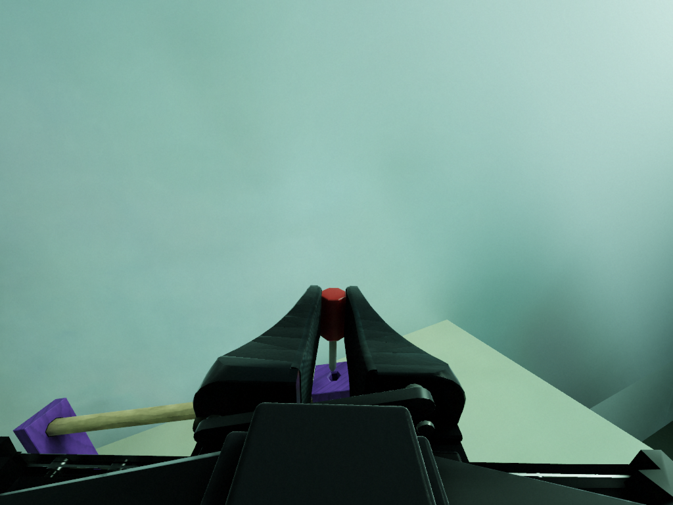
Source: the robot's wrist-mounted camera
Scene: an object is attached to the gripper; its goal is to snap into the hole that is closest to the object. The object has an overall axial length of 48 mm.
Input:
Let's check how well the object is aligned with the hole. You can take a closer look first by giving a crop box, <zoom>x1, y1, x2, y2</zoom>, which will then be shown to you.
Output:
<zoom>270, 310, 370, 410</zoom>
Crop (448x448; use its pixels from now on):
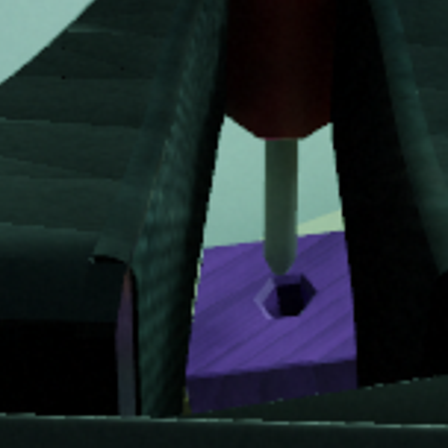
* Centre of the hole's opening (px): (285, 295)
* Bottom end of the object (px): (279, 270)
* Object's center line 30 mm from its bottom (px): (282, 64)
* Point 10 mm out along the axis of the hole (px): (271, 230)
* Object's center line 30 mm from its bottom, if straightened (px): (234, 58)
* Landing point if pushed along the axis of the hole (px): (288, 310)

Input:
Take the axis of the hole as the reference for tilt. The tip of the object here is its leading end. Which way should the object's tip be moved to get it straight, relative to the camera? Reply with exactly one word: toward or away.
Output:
toward

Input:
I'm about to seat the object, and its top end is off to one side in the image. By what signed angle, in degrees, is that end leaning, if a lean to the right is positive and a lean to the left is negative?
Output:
10.0°

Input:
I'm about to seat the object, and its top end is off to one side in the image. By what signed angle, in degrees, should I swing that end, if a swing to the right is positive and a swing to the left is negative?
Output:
-10.0°

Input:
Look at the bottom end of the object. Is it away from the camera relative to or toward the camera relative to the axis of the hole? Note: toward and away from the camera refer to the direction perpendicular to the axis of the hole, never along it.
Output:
Toward

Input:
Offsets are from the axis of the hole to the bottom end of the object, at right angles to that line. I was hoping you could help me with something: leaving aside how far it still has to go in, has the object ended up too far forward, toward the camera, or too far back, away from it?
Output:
forward
